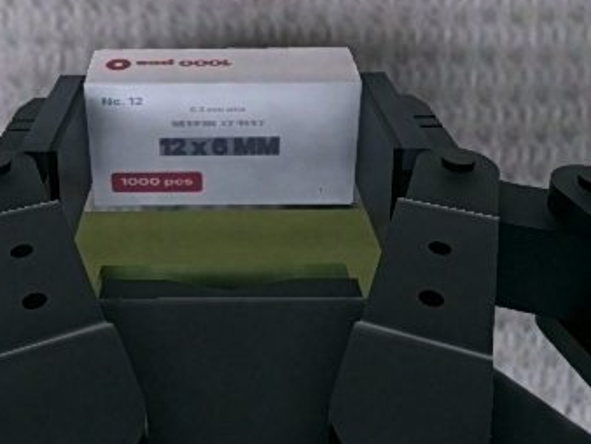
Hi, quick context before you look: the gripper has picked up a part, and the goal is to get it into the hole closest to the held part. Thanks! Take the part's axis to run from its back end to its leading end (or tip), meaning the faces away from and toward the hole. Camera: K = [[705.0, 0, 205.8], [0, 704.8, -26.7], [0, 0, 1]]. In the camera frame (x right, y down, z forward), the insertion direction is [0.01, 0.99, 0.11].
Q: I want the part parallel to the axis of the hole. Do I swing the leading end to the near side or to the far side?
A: near side

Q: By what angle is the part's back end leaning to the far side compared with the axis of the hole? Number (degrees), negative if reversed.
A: -15

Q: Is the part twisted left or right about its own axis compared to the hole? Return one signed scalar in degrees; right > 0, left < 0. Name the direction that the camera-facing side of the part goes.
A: 0

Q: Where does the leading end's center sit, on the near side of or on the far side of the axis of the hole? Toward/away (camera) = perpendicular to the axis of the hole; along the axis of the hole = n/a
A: near side

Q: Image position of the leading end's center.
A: (222, 183)

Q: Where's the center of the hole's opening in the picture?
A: (223, 286)

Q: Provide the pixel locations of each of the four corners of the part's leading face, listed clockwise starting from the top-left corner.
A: (103, 163), (341, 161), (353, 204), (93, 207)

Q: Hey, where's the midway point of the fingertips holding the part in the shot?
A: (222, 120)

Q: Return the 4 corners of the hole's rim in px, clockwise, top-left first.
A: (101, 265), (344, 263), (362, 310), (87, 312)

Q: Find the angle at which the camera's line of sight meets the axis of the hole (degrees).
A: 60°

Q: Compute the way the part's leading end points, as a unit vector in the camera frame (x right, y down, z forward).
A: [0.01, 0.93, 0.37]

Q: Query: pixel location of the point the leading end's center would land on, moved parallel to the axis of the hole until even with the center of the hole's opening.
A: (224, 299)

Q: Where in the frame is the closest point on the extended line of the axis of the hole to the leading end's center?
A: (222, 174)

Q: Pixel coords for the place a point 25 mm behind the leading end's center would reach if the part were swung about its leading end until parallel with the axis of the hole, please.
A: (221, 73)

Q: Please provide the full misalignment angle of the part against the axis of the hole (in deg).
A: 15°
